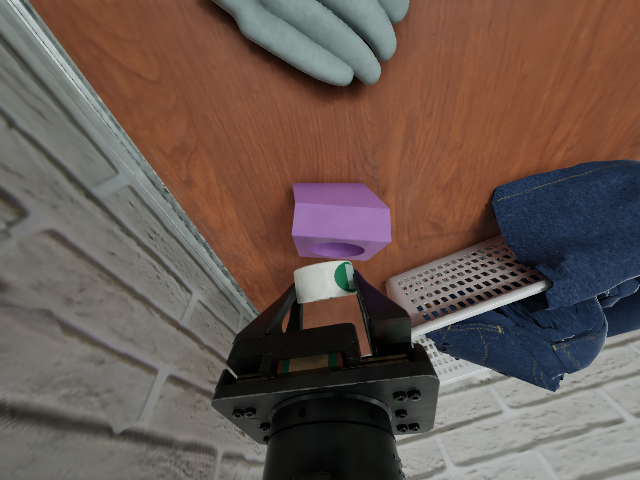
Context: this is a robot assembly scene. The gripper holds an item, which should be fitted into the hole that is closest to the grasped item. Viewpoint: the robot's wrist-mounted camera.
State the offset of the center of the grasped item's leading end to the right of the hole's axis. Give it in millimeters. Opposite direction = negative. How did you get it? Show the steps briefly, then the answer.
Leading end at (322, 267), hole at (336, 250)
Gap along the axis ≈ 18.5 mm
Pushed straight in, it lands at (323, 248)
Its miss has a component of 12.8 px left
Scale that way ≈ 1.03 px/mm
Offset = 12.8 / 1.03 = 12.4 mm
Final answer: -12.4
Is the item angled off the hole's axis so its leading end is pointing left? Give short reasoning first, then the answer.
Leading end at (322, 267)
20 mm back along its center line: (326, 289)
If it were straight, that would be at (321, 289)
The difference has a component of 5.0 px right
At about 1.12 px/mm, that's 5.0 / 1.12 = 4.5 mm
Its rear end leans asin(4.5 / 20) = 13° that way, so its leading end points left
Final answer: yes
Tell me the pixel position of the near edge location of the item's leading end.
(321, 262)
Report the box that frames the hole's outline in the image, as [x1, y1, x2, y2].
[308, 242, 365, 256]
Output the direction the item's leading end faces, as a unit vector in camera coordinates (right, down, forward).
[-0.16, -0.94, 0.29]
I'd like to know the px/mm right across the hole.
1.0
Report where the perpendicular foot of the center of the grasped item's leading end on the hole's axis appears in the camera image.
(335, 269)
